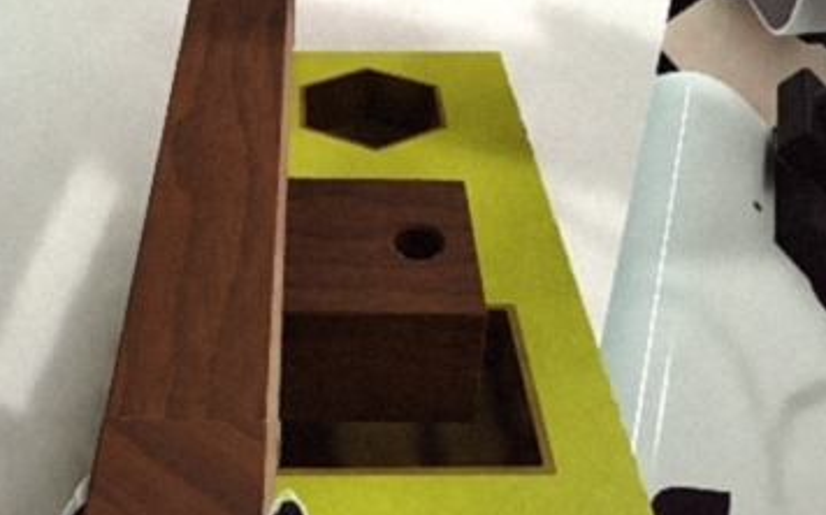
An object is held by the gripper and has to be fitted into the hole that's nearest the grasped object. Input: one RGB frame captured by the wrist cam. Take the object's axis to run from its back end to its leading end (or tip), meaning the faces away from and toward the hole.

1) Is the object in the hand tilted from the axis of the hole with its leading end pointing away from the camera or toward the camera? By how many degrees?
away, 3°

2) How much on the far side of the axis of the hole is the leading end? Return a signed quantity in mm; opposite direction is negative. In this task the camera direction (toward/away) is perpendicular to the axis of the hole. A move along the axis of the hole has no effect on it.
3.4

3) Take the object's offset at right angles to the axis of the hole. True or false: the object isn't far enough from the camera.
False

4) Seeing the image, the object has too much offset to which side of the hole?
The left

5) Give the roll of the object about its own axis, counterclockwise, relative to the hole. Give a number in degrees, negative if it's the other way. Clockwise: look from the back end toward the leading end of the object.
-1

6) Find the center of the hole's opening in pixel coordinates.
(401, 382)

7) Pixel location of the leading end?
(353, 346)

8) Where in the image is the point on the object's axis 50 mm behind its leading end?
(366, 51)

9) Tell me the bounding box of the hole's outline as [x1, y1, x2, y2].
[277, 309, 544, 468]

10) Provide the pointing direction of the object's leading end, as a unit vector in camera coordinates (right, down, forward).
[-0.02, 0.86, 0.52]

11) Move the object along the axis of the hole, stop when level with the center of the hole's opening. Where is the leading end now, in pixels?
(352, 362)

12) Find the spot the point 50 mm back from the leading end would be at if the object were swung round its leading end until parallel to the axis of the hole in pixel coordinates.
(361, 39)

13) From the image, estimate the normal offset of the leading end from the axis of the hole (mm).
7.9 mm
